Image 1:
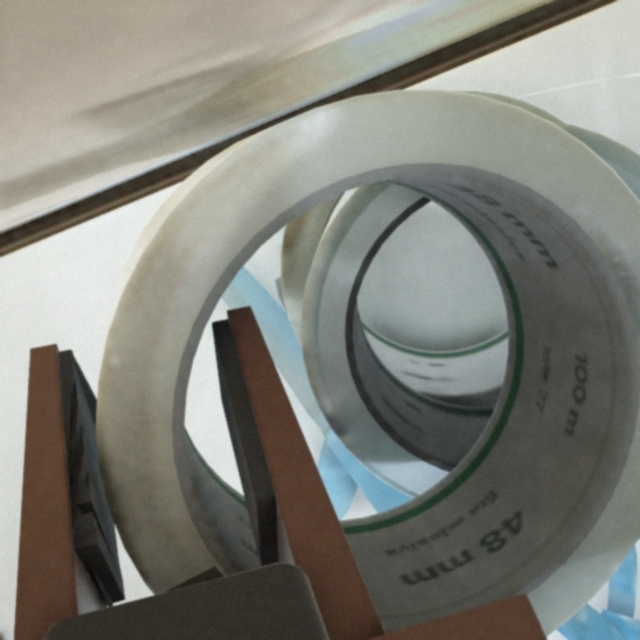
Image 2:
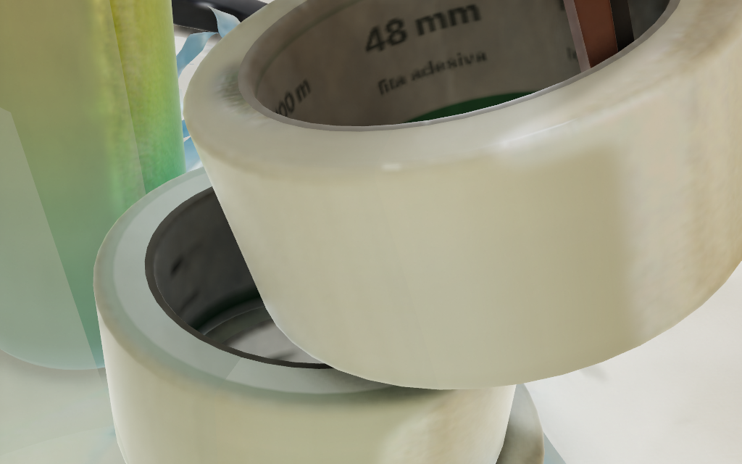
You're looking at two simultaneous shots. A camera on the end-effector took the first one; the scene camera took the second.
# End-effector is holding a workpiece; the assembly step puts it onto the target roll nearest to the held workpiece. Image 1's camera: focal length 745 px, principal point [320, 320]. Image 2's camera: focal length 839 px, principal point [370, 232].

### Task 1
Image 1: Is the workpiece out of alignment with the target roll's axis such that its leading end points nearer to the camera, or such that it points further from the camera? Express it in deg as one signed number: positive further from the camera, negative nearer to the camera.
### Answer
1
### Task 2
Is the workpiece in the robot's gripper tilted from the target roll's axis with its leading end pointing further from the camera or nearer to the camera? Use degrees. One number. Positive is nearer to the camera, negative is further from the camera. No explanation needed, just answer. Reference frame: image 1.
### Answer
-1
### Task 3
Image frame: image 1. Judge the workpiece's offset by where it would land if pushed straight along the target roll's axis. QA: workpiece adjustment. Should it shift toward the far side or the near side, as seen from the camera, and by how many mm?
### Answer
Far side, 10.4 mm
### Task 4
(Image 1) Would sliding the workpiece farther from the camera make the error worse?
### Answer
No
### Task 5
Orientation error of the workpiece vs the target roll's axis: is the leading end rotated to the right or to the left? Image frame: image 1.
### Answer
Left
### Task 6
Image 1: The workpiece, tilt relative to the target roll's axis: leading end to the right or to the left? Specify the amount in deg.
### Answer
19° left
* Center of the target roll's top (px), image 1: [506, 334]
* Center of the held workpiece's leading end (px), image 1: [349, 356]
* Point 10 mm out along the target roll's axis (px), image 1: [513, 346]
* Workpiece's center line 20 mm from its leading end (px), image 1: [376, 377]
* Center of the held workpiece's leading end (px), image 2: [491, 210]
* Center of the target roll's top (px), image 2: [319, 251]
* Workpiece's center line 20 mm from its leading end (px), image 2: [474, 133]
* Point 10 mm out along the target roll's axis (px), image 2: [320, 216]
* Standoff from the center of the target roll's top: 20.2 mm
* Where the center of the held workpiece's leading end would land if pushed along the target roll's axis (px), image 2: [479, 283]
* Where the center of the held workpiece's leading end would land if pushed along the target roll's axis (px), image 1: [351, 330]
